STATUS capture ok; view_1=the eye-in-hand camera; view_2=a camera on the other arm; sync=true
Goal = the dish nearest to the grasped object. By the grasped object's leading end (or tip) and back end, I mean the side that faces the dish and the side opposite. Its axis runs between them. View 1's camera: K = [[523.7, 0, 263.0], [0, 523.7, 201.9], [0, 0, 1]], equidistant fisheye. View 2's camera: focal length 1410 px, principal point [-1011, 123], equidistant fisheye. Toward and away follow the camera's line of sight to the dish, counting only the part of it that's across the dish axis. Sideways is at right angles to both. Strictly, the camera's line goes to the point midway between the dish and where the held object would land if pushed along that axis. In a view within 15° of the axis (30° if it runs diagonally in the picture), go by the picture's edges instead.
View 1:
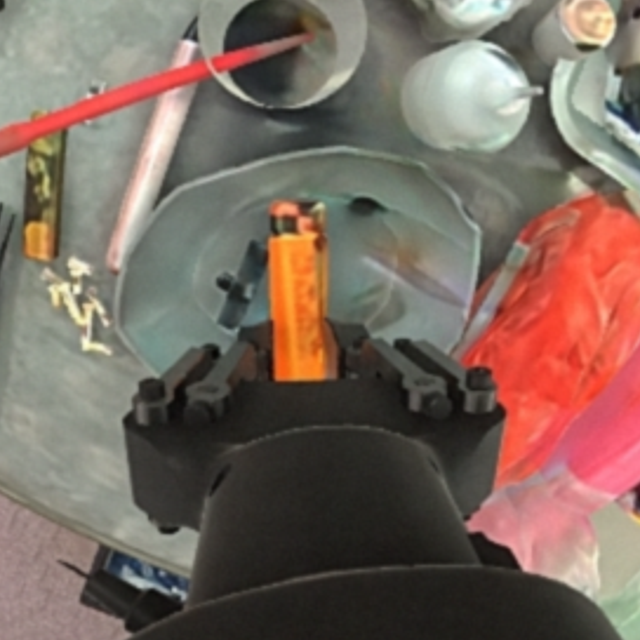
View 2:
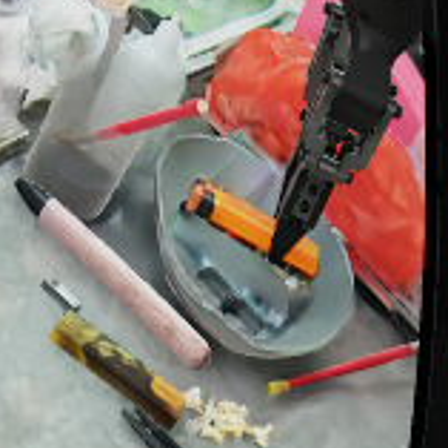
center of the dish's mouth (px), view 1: [298, 295]
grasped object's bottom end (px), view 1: [298, 292]
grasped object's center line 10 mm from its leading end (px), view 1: [299, 300]
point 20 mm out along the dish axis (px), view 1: [301, 311]
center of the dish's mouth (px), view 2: [252, 237]
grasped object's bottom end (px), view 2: [250, 236]
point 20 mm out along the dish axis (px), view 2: [270, 207]
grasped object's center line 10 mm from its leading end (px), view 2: [259, 221]
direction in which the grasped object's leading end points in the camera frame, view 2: [0.04, 0.77, 0.64]
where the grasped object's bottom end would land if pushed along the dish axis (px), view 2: [250, 236]
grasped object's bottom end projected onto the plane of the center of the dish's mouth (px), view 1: [298, 292]
